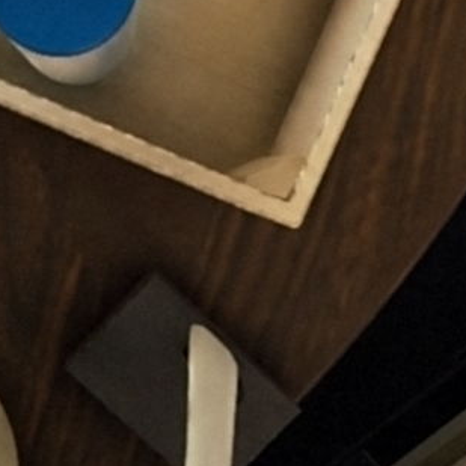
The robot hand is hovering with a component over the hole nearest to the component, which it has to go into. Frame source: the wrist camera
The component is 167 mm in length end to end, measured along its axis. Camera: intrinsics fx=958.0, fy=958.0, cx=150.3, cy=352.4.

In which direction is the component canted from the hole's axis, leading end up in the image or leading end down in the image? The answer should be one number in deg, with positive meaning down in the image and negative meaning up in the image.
-1
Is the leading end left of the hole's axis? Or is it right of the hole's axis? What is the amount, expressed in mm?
left, 0.2 mm
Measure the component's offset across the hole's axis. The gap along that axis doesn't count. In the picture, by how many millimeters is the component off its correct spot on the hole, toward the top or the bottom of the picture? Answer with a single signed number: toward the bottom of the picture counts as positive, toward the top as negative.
-7.8 mm
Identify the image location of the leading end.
(214, 343)
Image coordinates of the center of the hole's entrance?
(214, 373)
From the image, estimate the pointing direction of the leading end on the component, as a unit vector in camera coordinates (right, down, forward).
[0.07, -0.21, 0.97]
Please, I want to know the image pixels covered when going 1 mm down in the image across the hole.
3.9
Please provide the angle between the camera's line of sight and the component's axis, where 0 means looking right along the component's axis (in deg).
12 deg
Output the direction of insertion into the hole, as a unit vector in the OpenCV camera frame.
[-0.02, -0.19, 0.98]
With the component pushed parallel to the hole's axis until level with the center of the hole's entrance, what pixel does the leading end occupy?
(213, 342)
